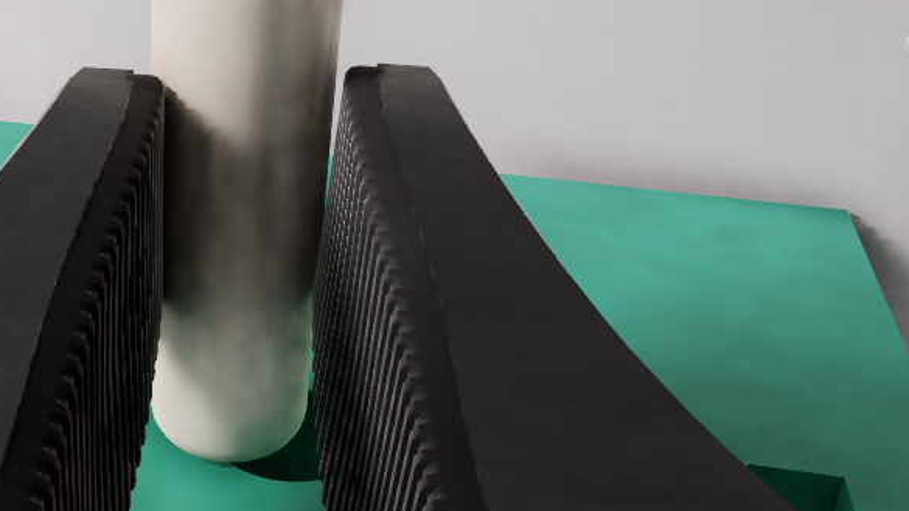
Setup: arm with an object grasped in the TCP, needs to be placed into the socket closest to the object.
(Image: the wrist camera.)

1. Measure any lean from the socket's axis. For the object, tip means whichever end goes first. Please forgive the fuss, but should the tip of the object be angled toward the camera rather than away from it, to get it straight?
Yes
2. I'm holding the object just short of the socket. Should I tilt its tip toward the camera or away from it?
Toward the camera.
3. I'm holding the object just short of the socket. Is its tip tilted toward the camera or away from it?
Away from the camera.
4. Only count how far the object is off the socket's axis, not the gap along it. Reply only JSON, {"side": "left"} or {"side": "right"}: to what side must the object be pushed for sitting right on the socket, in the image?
{"side": "right"}
